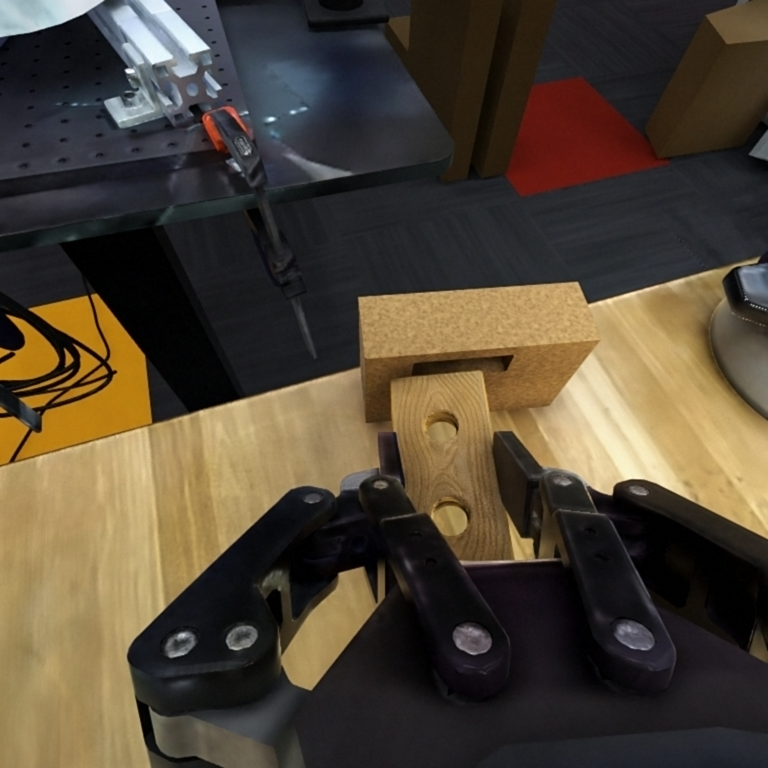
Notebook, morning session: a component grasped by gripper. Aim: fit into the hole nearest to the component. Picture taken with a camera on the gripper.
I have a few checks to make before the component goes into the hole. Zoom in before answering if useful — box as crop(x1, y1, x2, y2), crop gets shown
crop(320, 290, 610, 580)
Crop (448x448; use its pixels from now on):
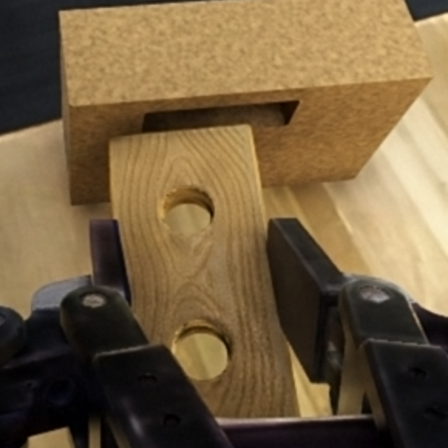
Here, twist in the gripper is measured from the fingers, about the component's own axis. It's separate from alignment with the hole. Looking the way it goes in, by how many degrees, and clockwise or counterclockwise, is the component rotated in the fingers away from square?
It's rotated 9° counterclockwise away from square.
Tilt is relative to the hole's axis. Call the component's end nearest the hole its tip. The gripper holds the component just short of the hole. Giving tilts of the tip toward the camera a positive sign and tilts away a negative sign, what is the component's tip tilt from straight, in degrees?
-6°
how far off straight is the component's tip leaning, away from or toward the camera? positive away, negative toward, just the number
+6°
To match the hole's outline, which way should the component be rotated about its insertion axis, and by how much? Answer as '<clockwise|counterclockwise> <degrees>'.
clockwise 9
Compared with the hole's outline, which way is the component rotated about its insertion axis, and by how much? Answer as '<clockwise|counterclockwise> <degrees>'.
counterclockwise 9
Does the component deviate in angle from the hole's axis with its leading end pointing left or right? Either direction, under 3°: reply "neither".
right
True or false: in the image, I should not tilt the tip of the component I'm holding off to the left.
False
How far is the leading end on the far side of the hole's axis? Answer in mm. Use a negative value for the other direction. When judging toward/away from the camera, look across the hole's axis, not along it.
-3.8
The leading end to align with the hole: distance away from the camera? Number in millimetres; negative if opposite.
3.8
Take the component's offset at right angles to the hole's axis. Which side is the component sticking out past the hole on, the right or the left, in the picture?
left
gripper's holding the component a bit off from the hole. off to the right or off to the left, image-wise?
to the left
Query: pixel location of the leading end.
(179, 137)
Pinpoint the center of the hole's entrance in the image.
(219, 119)
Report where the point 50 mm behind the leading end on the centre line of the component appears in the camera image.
(196, 304)
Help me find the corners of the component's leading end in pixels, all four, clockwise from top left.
(108, 134), (250, 121), (248, 139), (112, 151)
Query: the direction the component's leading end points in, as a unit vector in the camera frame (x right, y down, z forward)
[-0.02, -0.83, 0.56]
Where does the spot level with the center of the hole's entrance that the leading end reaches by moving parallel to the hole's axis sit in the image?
(176, 122)
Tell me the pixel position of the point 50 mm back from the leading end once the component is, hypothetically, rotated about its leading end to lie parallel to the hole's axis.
(213, 308)
